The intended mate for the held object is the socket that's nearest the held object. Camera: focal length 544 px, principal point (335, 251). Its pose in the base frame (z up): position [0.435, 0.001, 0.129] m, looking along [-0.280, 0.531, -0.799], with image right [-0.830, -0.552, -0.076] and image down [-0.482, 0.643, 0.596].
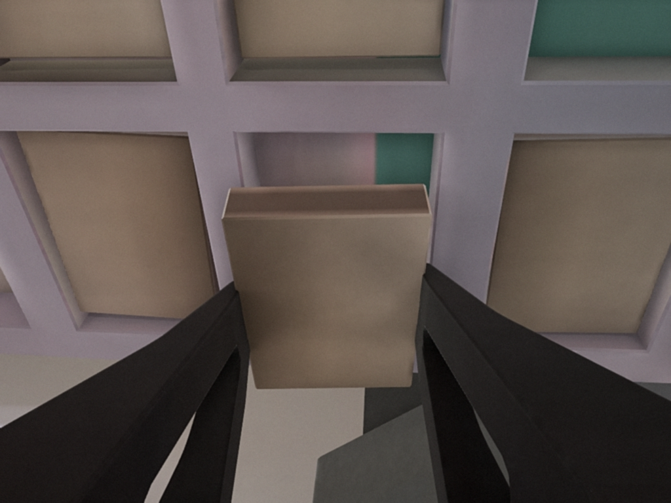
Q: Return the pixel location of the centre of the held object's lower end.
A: (330, 282)

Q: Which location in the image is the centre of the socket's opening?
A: (340, 250)

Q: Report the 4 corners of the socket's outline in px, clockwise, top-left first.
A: (234, 131), (443, 132), (423, 342), (265, 337)

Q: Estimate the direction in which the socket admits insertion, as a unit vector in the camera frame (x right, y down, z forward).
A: [0.08, -0.60, 0.80]

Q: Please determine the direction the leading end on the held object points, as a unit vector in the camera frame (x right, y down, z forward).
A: [0.00, -0.66, 0.75]

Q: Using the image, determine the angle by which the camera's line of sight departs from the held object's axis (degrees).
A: 45°

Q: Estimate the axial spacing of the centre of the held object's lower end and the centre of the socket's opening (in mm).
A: 4.8 mm

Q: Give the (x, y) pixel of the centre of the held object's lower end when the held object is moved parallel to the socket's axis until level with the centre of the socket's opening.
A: (332, 268)

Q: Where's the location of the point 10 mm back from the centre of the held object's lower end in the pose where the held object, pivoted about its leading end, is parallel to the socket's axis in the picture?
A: (326, 313)

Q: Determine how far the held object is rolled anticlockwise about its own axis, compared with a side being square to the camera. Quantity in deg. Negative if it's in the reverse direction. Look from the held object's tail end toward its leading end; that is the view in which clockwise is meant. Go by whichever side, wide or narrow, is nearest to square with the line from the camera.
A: 2

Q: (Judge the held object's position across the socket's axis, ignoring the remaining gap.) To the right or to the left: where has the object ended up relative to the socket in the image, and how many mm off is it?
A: To the left, 1.4 mm

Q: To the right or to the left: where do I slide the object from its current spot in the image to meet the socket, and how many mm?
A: To the right, 1.4 mm

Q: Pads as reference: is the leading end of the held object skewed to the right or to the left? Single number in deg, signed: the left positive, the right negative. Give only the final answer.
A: 0

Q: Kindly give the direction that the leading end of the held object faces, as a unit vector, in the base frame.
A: [0.11, -0.03, -0.99]

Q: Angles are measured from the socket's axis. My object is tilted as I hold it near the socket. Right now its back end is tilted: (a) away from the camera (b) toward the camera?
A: a

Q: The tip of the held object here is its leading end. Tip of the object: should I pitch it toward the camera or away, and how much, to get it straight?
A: Away, 4°

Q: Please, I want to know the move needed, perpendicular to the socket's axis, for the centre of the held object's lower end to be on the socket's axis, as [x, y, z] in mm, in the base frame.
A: [1.3, -5.5, 0.0]

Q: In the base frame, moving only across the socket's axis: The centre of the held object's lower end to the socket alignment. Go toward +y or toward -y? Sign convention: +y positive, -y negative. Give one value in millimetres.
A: -5.5

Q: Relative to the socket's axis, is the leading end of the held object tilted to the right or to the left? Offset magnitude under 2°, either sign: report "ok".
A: Left

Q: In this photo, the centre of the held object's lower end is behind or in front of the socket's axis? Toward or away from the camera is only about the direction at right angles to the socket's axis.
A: Behind

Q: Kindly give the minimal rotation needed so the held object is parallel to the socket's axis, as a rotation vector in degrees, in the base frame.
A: [1, 7, 0]

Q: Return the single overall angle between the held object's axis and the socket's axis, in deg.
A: 7°
